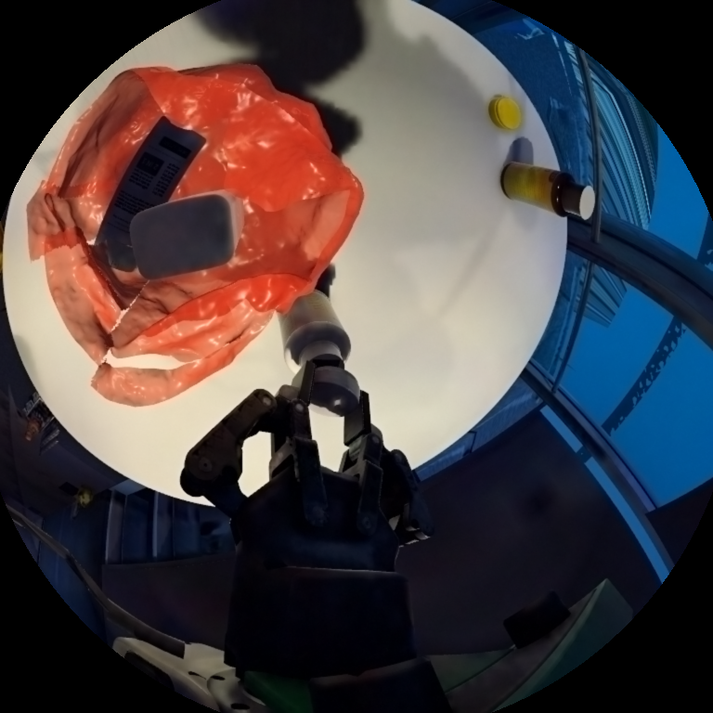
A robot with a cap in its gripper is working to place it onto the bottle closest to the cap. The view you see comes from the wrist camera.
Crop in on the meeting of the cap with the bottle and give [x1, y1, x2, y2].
[290, 330, 390, 430]
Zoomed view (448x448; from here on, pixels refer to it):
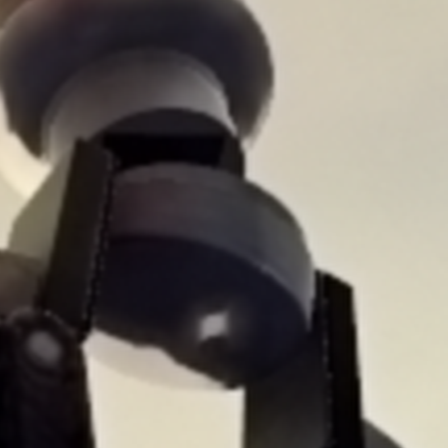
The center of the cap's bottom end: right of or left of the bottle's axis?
right
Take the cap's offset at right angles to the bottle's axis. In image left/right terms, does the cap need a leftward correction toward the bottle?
Yes
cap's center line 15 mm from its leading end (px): [177, 318]
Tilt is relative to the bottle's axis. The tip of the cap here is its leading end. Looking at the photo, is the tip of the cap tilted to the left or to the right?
To the right.
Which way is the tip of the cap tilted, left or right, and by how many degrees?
Right, 24.5 degrees
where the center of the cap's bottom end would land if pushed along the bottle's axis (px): [171, 182]
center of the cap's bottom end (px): [193, 242]
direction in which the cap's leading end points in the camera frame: [0.10, -0.69, 0.71]
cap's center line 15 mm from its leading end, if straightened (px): [218, 310]
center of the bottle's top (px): [154, 183]
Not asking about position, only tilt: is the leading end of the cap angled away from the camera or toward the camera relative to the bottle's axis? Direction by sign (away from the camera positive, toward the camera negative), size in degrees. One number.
-0.2
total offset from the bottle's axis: 2.9 mm
